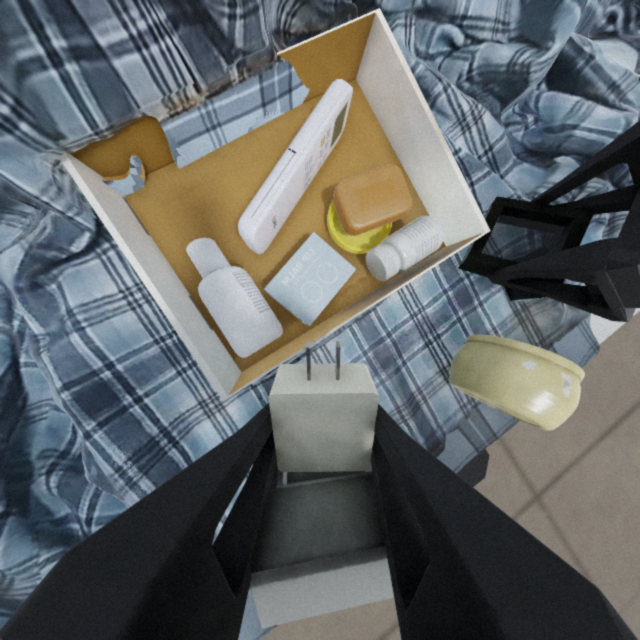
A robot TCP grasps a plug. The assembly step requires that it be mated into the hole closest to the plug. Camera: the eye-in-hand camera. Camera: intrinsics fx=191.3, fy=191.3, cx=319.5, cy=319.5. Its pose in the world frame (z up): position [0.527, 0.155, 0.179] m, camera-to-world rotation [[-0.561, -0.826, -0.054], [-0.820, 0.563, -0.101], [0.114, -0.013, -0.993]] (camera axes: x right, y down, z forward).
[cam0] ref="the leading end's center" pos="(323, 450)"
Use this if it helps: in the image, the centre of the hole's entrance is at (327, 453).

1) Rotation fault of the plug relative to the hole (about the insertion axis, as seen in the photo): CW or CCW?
CW
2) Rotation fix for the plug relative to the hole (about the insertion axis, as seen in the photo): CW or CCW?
CCW
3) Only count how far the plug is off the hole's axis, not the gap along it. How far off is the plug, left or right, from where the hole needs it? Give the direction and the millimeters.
2 mm left
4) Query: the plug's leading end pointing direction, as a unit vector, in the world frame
[-0.79, 0.48, -0.37]
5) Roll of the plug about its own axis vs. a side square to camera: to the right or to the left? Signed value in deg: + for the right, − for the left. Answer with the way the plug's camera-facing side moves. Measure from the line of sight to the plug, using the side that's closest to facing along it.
1.1
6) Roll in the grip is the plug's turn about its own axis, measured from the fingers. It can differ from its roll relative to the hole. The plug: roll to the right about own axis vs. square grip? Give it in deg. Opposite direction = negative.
2.8
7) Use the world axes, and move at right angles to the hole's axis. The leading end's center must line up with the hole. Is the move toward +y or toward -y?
-y
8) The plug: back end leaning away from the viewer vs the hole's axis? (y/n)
No
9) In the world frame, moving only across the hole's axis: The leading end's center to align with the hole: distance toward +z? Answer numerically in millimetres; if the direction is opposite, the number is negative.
0
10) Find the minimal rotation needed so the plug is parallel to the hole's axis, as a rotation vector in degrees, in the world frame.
[1, 2, 0]
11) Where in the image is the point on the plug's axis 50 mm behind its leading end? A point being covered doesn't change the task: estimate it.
(323, 374)
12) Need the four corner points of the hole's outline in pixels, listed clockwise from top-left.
(284, 439), (361, 430), (377, 470), (282, 484)
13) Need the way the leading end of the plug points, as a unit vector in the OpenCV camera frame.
[0.01, 0.93, 0.36]
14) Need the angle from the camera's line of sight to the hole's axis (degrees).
35.8°
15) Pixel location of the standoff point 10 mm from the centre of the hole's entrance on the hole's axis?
(327, 440)
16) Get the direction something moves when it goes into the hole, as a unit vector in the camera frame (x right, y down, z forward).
[0.01, 0.94, 0.33]
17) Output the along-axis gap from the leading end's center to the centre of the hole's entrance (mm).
3 mm
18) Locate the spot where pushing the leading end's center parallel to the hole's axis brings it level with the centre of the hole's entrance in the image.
(323, 454)
